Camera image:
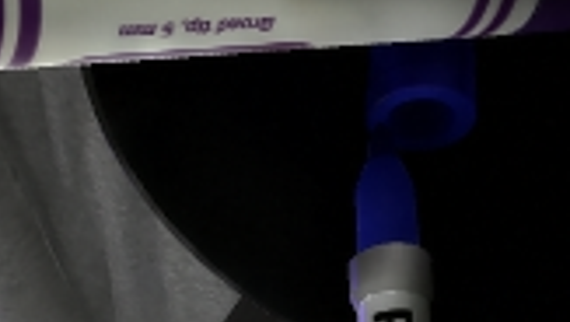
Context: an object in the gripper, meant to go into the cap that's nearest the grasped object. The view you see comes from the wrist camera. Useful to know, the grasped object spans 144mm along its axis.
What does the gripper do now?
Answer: Swing the object's back end 4.3° left, pivoting on its leading end. Shift the object 5.9 mm right and 1.6 mm to the far side. Then guide it straight in.
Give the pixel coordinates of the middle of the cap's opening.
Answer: (420, 120)
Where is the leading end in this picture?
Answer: (380, 125)
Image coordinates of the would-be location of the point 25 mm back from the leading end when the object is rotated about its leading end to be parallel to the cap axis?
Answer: (377, 278)
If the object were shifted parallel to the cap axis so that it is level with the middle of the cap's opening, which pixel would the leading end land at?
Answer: (380, 115)
